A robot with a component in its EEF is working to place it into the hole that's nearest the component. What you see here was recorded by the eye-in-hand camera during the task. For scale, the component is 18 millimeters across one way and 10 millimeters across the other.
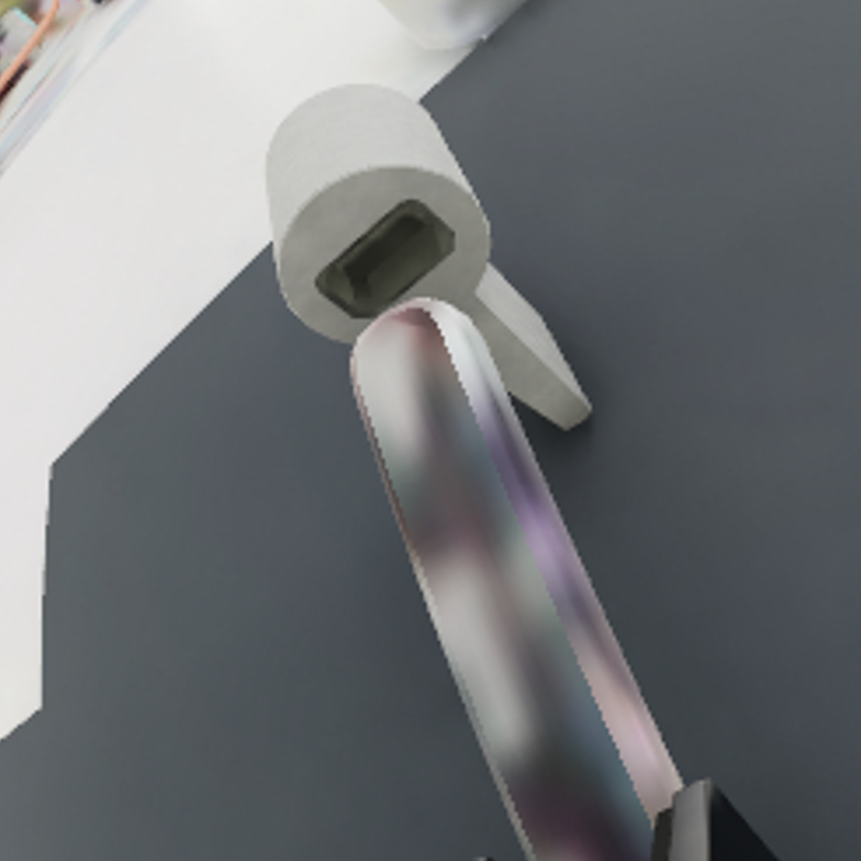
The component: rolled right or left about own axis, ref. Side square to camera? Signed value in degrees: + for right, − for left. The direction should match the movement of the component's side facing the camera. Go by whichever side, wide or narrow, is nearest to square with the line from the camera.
-26
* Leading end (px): [401, 319]
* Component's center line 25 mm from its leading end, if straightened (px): [445, 445]

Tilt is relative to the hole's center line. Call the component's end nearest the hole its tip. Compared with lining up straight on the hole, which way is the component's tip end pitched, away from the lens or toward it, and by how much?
Toward the lens, 18°

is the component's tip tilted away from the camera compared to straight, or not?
no
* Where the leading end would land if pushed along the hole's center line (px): [371, 229]
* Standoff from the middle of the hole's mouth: 24.3 mm
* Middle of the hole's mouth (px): [386, 262]

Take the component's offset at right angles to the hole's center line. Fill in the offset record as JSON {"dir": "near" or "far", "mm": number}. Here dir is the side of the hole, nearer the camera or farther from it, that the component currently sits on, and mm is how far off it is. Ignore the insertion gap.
{"dir": "near", "mm": 7.3}

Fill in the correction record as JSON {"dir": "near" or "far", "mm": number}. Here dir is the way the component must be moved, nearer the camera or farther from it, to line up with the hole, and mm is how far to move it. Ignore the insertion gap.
{"dir": "far", "mm": 7.3}
